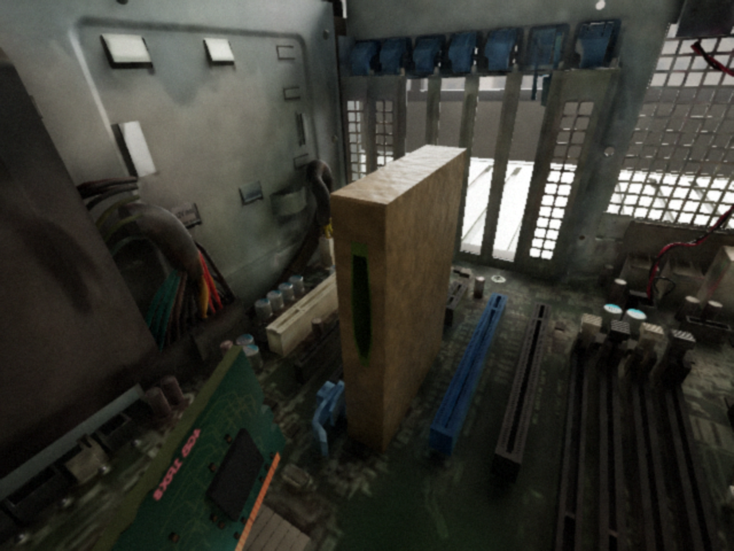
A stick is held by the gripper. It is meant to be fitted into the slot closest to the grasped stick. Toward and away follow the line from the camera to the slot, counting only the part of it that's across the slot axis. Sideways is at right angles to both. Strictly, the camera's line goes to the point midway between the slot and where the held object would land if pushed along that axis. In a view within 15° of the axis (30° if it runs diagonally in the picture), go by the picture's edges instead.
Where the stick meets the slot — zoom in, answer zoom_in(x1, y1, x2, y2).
zoom_in(70, 50, 520, 500)
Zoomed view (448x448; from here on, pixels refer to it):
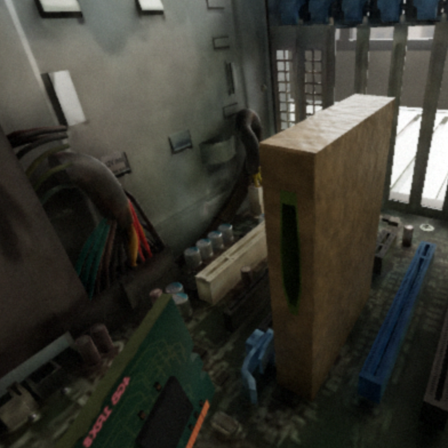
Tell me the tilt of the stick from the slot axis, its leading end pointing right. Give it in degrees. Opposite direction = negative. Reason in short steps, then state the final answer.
Leading end at (193, 349)
10 mm back along its center line: (164, 406)
If it were straight, that would be at (147, 395)
The difference has a component of 19.1 px right
At about 6.38 px/mm, that's 19.1 / 6.38 = 3.0 mm
Its tail end leans asin(3.0 / 10) = 17° that way, so its leading end points left
Answer: -17
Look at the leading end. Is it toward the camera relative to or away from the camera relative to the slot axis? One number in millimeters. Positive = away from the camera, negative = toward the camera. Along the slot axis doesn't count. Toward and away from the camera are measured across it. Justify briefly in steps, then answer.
Leading end at (193, 349), slot at (290, 260)
Gap along the axis ≈ 33.3 mm
Pushed straight in, it lands at (289, 250)
Its miss has a component of 5.5 px toward the camera
Scale that way ≈ 2.68 px/mm
Offset = 5.5 / 2.68 = 2.1 mm
Answer: -2.1
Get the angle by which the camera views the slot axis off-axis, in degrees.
48 deg
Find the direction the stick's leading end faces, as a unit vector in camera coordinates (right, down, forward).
[0.23, -0.62, 0.75]
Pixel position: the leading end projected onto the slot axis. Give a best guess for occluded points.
(197, 359)
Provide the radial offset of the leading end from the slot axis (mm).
2.8 mm
